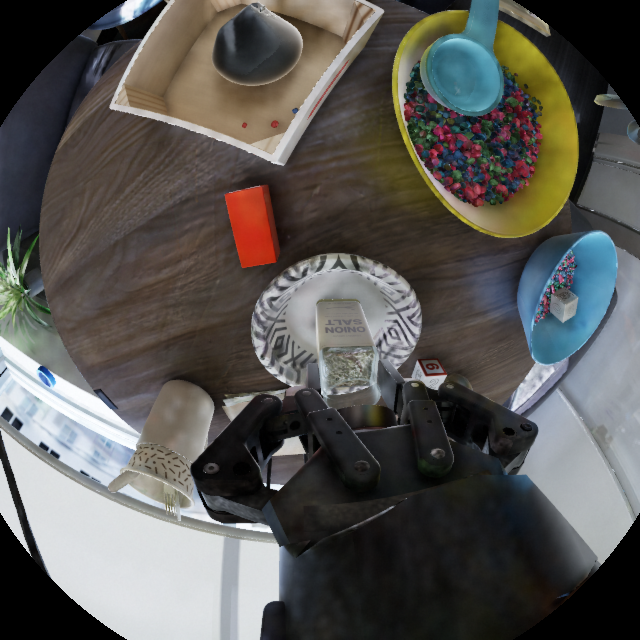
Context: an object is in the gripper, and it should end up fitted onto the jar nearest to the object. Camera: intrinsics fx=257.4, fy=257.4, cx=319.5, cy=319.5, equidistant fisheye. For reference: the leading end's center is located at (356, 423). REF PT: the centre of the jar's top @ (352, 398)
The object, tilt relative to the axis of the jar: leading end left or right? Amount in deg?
Right, 2.6°
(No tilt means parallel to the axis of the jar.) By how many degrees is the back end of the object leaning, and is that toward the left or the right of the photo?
2.6°, toward the left.
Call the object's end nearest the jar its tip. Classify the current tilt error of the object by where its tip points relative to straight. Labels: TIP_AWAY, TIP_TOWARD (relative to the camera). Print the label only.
TIP_TOWARD
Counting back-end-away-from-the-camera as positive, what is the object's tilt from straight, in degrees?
9.4 degrees
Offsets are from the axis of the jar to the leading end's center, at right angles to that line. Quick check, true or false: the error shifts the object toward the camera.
True
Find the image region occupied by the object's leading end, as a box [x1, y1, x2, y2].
[317, 404, 395, 437]
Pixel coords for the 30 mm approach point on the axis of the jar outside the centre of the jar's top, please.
(359, 435)
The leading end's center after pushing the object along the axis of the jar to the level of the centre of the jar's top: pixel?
(350, 387)
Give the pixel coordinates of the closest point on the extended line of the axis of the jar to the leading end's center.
(358, 432)
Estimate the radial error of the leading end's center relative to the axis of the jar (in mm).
10.9 mm
